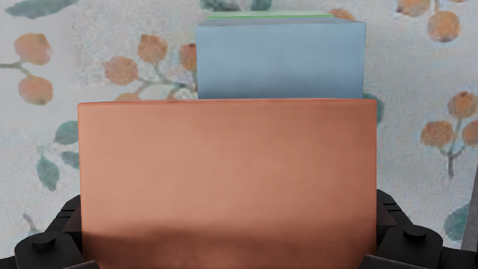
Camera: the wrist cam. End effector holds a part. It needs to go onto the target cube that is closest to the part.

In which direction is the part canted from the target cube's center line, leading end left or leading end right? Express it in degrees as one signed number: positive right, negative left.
-3
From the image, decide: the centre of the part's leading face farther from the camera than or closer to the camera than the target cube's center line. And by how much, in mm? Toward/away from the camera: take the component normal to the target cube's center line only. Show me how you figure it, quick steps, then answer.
Leading end at (229, 192), target cube at (280, 108)
Gap along the axis ≈ 31.2 mm
Pushed straight on, it lands at (231, 164)
Its miss has a component of 50.1 px farther from the camera
Scale that way ≈ 2.23 px/mm
Offset = 50.1 / 2.23 = 22.5 mm
Answer: Farther, 22.5 mm
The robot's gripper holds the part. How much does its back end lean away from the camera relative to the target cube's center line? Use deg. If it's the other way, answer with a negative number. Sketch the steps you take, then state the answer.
Leading end at (229, 192)
50 mm back along its center line: (231, 225)
If it were straight, that would be at (226, 260)
The difference has a component of 31.9 px closer to the camera
At about 3.26 px/mm, that's 31.9 / 3.26 = 9.8 mm
Its back end leans asin(9.8 / 50) = 11° that way, so its leading end points farther from the camera
Answer: -11
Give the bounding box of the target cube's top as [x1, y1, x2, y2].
[193, 21, 367, 188]
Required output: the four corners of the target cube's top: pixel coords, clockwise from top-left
(193, 24), (367, 21), (359, 186), (200, 188)
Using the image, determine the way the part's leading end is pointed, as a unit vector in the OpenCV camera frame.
[-0.03, -0.07, 1.00]
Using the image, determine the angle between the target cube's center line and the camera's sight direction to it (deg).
13°
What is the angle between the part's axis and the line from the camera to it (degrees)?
11°
